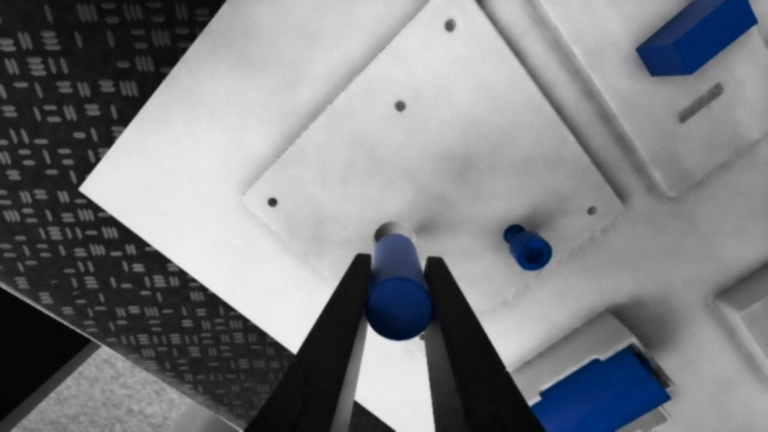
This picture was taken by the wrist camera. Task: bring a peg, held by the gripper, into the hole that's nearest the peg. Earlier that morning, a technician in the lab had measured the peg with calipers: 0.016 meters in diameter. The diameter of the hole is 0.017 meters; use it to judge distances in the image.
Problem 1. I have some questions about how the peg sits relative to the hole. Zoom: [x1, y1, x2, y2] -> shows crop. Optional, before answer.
[310, 170, 530, 390]
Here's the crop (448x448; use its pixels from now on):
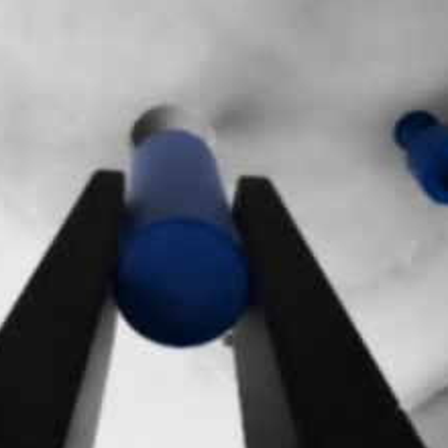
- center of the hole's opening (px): [171, 143]
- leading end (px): [173, 171]
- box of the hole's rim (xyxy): [129, 104, 214, 181]
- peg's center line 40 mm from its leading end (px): [179, 254]
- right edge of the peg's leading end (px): [216, 167]
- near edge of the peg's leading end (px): [169, 128]
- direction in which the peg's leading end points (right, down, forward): [0.01, -0.16, 0.99]
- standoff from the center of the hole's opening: 13.1 mm
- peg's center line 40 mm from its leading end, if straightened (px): [186, 310]
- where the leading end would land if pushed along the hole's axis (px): [170, 141]
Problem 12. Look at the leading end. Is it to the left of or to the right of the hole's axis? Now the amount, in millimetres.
left, 0.2 mm
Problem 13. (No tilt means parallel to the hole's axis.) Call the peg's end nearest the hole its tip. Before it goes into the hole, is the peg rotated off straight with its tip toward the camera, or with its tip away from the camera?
It's rotated with its tip away from the camera.
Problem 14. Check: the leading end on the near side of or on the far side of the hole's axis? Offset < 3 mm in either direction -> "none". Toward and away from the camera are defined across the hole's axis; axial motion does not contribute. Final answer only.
none
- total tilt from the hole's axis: 12°
